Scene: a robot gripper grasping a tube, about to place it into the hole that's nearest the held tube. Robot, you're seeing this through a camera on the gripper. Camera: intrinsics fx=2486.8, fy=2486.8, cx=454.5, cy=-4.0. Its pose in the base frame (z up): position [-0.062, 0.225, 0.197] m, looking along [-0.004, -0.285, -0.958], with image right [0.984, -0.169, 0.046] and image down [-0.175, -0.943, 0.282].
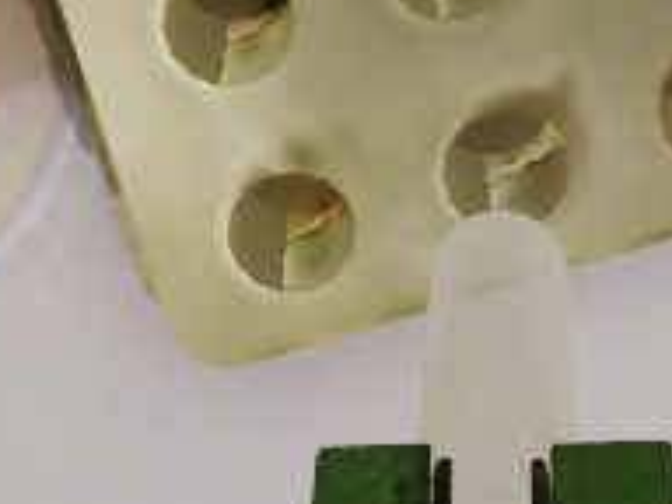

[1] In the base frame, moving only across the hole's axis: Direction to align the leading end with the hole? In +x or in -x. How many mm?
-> 2.1 mm +x
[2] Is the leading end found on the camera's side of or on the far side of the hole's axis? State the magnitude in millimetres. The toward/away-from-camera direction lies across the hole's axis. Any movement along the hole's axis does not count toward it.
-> 2.0 mm to the camera's side
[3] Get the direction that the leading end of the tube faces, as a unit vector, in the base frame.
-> [0.07, 0.00, -1.00]
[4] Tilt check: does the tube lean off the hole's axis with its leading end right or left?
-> right
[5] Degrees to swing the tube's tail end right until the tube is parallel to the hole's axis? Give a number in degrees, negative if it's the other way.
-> 4
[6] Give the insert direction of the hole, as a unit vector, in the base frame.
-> [0.00, 0.00, -1.00]
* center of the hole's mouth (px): (506, 171)
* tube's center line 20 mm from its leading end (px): (497, 379)
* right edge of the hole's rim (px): (571, 159)
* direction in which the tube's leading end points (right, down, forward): [0.02, -0.30, 0.95]
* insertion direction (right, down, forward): [-0.05, -0.28, 0.96]
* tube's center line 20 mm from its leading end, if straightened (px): (516, 375)
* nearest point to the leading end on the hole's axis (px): (528, 289)
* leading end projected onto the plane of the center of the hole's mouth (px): (480, 155)
